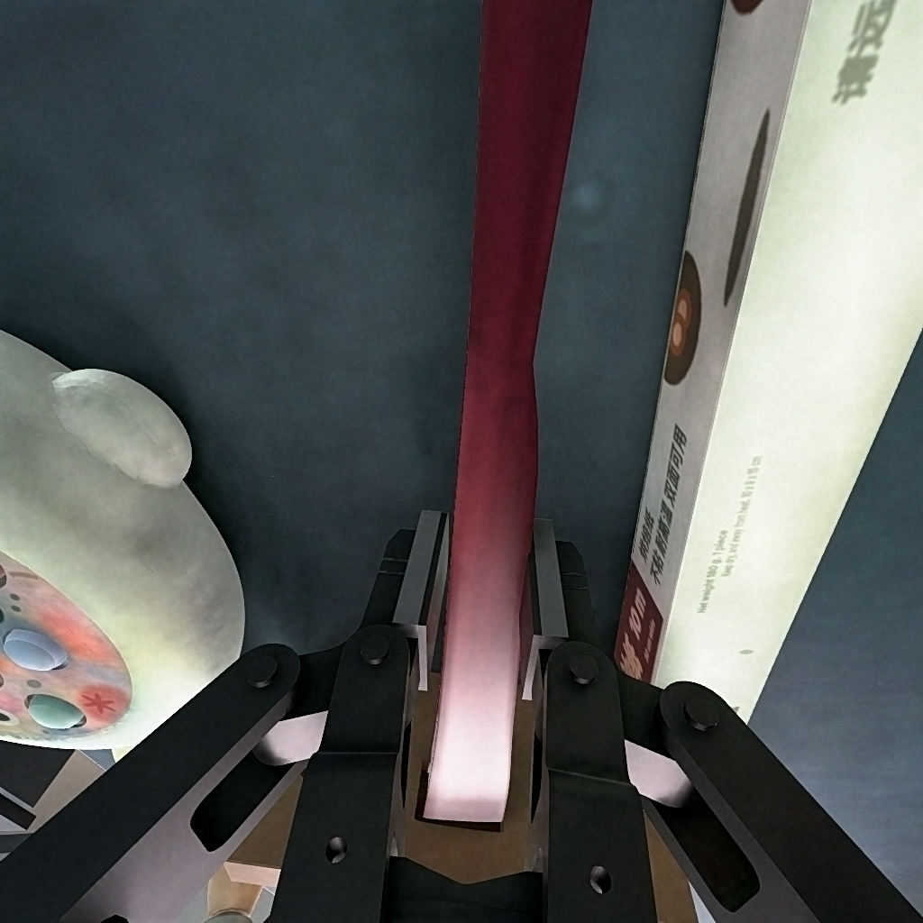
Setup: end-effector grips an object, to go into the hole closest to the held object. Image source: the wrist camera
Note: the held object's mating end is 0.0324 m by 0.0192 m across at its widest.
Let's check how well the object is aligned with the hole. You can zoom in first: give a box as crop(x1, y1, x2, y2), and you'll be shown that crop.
crop(240, 603, 560, 923)
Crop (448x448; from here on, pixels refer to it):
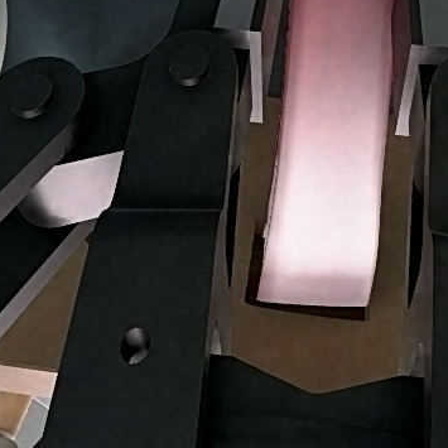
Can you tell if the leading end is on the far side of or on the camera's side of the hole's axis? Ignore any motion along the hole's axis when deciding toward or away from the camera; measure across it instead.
camera's side
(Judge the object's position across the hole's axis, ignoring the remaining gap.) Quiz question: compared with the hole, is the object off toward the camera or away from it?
Toward it
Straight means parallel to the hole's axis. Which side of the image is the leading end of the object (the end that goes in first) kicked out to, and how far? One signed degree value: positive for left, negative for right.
-3°
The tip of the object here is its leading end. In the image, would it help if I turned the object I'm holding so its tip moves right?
No
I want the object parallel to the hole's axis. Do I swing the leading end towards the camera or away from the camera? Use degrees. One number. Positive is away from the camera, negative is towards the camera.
-1
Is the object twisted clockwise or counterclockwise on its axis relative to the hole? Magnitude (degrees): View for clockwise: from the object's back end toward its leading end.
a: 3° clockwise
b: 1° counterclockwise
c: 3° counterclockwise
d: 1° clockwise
c
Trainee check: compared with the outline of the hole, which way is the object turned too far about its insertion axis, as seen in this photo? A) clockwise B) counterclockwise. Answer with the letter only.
B
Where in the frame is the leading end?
(312, 268)
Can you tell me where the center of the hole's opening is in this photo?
(309, 267)
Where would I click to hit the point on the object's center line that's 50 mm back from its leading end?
(320, 182)
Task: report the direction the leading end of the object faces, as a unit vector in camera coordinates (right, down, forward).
[-0.04, 0.84, 0.55]
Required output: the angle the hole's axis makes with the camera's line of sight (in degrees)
23°
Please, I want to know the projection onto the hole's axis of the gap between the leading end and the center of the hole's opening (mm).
4.4 mm
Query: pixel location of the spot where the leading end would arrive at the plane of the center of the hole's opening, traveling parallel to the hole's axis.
(311, 275)
